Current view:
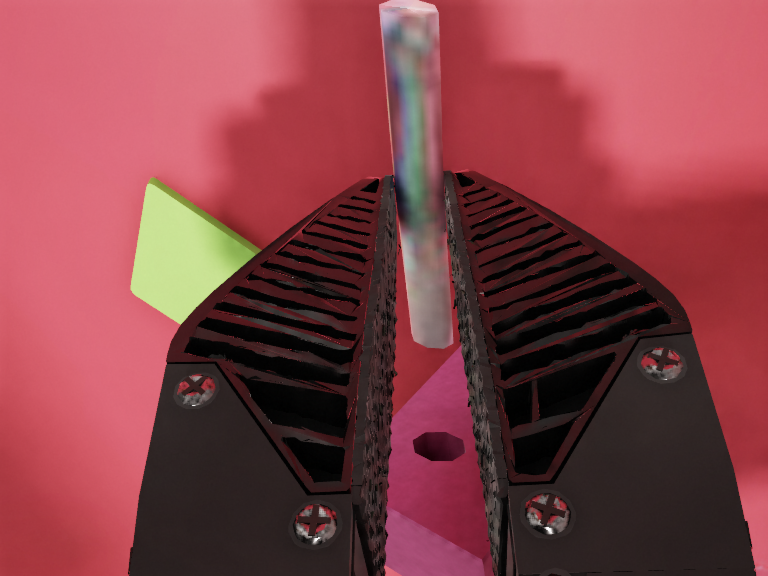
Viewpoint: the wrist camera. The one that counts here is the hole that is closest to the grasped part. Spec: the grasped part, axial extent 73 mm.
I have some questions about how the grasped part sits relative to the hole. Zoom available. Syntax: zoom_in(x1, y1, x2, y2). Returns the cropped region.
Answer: zoom_in(320, 180, 690, 550)
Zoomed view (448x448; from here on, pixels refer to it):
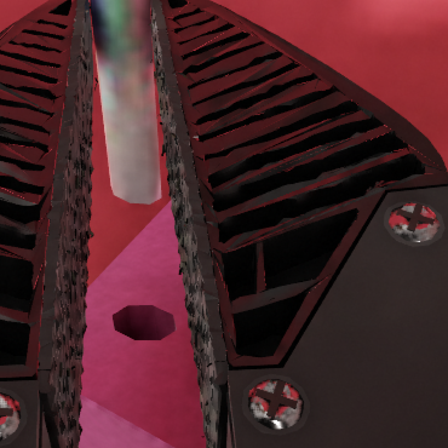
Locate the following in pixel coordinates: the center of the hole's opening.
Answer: [143, 322]
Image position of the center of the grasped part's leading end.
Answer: [135, 191]
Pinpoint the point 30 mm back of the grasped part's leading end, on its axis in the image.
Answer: [126, 60]
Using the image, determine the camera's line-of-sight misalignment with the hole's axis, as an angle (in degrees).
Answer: 41 degrees
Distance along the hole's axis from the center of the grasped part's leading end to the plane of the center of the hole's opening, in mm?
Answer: 27 mm
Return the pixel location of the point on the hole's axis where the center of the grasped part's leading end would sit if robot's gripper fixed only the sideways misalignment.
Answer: [125, 213]
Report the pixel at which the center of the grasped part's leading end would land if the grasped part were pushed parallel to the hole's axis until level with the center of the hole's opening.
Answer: [152, 299]
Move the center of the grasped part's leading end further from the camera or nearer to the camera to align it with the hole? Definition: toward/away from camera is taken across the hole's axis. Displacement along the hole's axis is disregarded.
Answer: nearer
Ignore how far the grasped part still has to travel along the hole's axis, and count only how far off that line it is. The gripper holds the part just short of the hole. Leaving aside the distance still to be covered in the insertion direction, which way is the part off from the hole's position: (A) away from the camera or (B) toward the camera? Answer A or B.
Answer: A
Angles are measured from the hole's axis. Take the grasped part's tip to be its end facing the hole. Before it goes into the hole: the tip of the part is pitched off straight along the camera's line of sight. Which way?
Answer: Away from the lens
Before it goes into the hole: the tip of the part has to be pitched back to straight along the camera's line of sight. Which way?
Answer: Toward the lens
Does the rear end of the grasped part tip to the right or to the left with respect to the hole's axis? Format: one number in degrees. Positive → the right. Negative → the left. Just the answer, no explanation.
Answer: 3
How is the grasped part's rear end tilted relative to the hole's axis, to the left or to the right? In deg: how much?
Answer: right, 3 degrees
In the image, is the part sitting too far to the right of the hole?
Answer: Yes
